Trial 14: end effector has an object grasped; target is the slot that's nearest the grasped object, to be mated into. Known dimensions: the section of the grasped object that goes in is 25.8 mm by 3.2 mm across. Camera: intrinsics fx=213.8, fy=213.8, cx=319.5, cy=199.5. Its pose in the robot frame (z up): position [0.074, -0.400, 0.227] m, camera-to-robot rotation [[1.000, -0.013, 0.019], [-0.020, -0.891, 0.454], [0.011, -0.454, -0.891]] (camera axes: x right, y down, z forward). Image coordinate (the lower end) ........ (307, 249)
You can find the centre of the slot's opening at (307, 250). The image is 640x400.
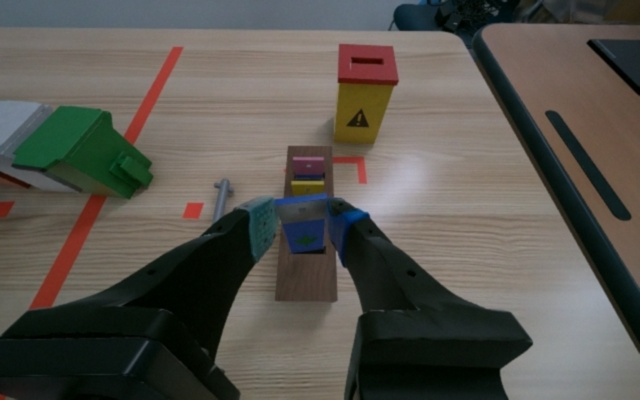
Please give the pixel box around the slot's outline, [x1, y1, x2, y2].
[289, 246, 325, 254]
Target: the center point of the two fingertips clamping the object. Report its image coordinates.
(303, 197)
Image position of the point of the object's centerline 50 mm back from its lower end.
(303, 221)
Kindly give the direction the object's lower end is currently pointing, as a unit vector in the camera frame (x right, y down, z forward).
[-0.01, 0.52, 0.85]
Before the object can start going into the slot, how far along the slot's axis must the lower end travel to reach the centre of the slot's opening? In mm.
Can't tell exactly from nearly end-on: probably 0 to 8 mm. A look from the side would help.
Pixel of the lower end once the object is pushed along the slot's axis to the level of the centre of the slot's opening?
(307, 250)
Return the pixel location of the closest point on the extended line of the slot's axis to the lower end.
(307, 249)
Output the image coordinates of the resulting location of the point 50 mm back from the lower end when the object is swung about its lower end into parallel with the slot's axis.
(303, 228)
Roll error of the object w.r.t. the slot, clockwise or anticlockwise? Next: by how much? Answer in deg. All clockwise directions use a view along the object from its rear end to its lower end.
Anticlockwise, 8°
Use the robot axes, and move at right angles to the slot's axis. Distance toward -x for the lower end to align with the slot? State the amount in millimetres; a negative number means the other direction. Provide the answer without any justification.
-0.2
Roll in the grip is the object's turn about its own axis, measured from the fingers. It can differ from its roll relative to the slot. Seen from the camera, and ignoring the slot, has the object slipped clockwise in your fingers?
No
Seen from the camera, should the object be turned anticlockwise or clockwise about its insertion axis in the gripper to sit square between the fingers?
Clockwise
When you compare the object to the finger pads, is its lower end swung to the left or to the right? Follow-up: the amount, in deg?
Left, 1°
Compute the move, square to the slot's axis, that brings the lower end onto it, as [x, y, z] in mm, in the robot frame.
[0.2, -0.3, 0.0]
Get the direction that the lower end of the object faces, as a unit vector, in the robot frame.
[0.00, -0.08, -1.00]
